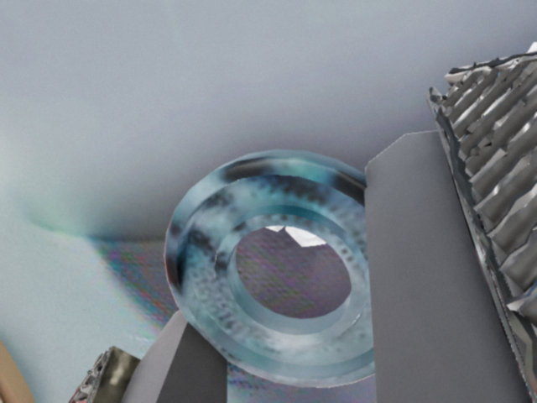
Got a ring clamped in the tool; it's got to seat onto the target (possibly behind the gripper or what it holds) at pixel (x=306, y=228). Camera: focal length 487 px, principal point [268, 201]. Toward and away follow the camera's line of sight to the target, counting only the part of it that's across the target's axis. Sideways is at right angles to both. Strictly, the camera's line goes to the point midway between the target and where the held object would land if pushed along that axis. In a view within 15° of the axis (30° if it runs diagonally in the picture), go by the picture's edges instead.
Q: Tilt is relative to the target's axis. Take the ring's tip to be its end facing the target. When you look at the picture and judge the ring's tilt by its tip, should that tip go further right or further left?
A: The tip should go further right.

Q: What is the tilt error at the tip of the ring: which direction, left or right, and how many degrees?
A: Left, 3.8°

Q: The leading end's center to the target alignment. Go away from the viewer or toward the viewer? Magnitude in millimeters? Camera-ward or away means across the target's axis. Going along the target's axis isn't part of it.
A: toward, 2 mm

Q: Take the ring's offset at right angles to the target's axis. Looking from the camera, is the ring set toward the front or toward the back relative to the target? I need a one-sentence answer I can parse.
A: It is set toward the back.
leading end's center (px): [293, 268]
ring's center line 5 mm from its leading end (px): [286, 283]
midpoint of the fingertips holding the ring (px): [286, 236]
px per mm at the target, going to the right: 4.8
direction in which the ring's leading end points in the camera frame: [0.27, -0.40, 0.87]
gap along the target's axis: 12 mm
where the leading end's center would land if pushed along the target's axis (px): [309, 239]
